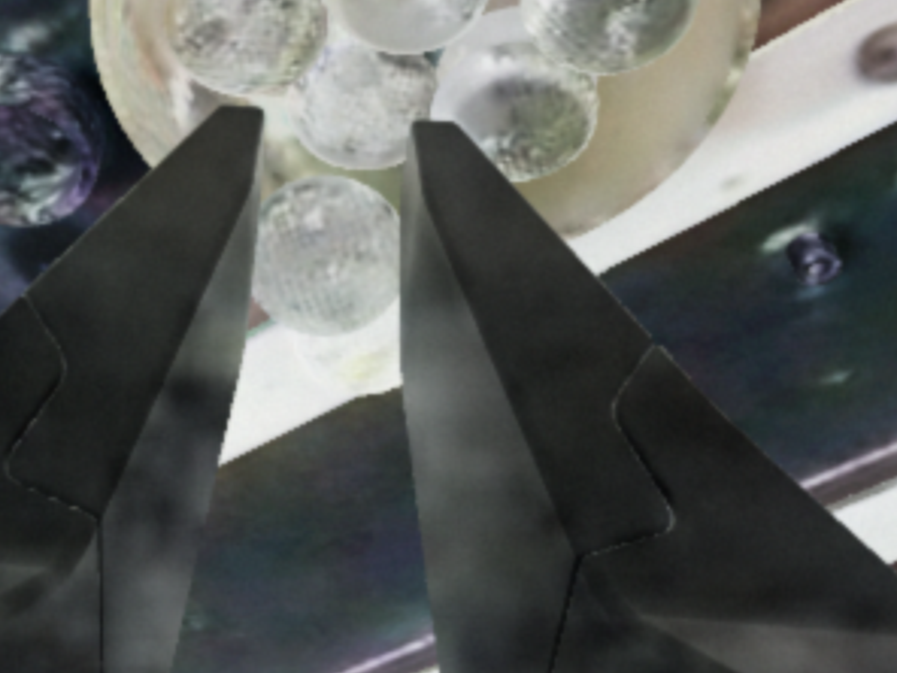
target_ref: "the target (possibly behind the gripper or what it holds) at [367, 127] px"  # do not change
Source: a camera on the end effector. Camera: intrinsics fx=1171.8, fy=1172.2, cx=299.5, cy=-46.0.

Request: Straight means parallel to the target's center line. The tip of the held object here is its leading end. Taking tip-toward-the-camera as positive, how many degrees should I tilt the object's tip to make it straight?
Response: 22 degrees

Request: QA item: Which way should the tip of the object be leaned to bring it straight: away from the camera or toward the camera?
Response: The tip should be leaned 22° toward the camera.

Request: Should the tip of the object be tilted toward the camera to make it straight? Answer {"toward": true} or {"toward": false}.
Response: {"toward": true}

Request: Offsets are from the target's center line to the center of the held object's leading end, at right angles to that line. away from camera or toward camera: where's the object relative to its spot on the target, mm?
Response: away from camera, 8 mm

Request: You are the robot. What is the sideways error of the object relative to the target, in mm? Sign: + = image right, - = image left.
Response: -4 mm

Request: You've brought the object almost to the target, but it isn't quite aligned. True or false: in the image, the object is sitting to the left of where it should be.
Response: True
